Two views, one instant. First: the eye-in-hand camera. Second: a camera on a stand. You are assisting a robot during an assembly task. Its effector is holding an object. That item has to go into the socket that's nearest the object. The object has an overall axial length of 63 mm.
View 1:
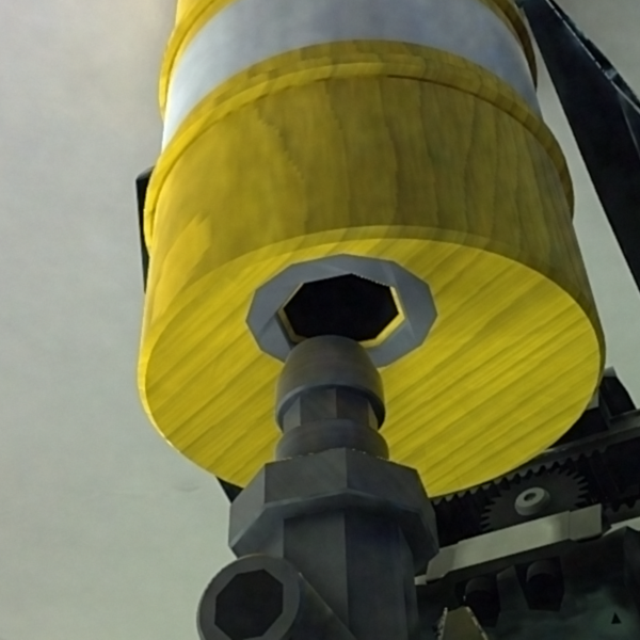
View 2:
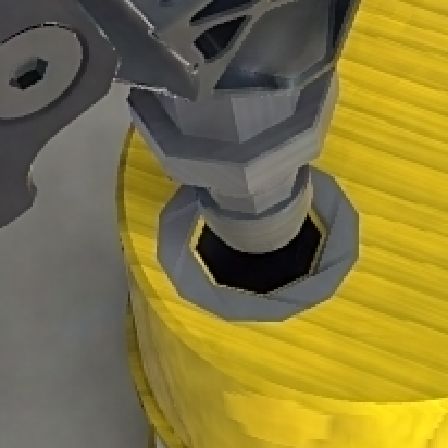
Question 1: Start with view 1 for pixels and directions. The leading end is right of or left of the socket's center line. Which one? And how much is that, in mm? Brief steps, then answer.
Leading end at (328, 361), socket at (341, 317)
Gap along the axis ≈ 6.3 mm
Pushed straight in, it lands at (326, 318)
Its miss has a component of 15.4 px left
Scale that way ≈ 8.48 px/mm
Offset = 15.4 / 8.48 = 1.8 mm
=> Left, 1.8 mm

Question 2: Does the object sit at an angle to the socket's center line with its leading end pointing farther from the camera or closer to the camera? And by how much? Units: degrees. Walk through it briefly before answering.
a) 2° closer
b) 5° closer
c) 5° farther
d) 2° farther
If it were straight, the object would be seen about 54° from end-on
It's seen about 49° from end-on
Its rear end leans 54 - 49 = 5° closer to the camera, so its leading end points farther from the camera
=> c

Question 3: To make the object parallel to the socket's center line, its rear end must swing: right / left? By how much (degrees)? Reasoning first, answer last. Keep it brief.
Leading end at (328, 361)
30 mm back along its center line: (336, 610)
If it were straight, that would be at (343, 621)
The difference has a component of 5.9 px left
At about 10.78 px/mm, that's 5.9 / 10.78 = 0.5 mm
Its rear end leans asin(0.5 / 30) = 1° that way, so its leading end points right
=> Right, 1°
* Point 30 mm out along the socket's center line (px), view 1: (358, 557)
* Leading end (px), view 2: (259, 216)
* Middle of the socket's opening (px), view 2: (257, 236)
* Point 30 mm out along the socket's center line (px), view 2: (243, 59)
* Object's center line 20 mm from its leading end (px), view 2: (236, 104)
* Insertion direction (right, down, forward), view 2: [0.05, 0.49, 0.87]
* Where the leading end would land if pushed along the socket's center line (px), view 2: (262, 250)
